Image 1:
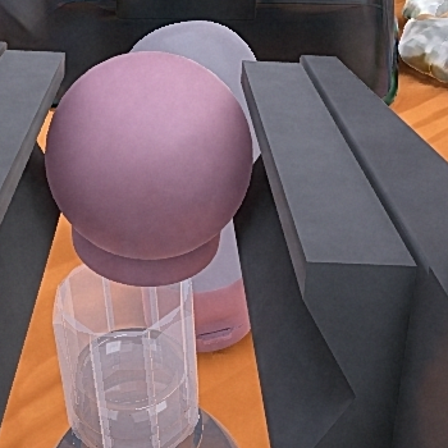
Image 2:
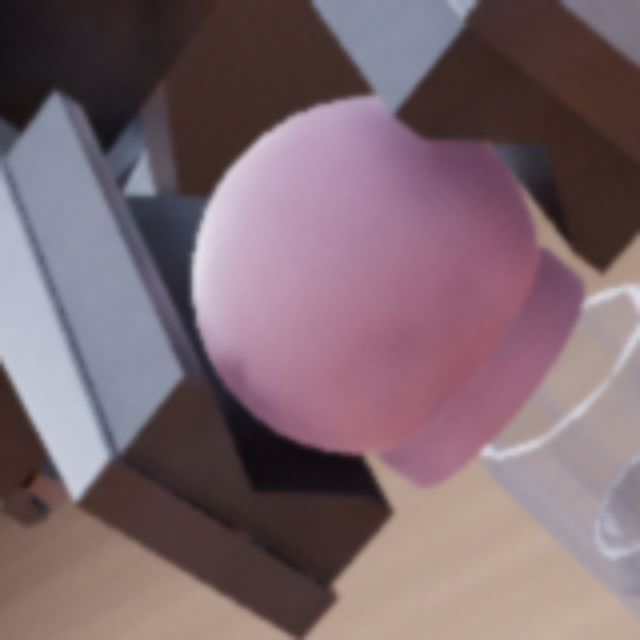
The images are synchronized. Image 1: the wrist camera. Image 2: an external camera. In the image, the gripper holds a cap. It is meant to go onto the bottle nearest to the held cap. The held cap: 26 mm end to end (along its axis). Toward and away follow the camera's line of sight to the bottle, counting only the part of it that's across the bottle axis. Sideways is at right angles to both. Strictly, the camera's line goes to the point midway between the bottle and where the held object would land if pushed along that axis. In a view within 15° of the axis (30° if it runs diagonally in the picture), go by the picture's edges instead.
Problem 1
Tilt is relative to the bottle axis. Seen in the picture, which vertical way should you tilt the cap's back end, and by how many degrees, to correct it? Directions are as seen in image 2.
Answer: Up, 6°

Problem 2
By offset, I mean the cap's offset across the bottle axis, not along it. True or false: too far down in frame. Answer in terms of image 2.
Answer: True

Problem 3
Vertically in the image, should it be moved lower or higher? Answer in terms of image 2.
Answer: Higher

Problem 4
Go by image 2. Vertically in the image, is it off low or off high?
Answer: Low

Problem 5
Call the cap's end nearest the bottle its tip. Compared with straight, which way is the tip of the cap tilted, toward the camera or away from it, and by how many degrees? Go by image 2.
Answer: Toward the camera, 5°

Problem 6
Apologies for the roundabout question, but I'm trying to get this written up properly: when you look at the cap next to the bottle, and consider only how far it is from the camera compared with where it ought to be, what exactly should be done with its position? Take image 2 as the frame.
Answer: Move it farther from the camera
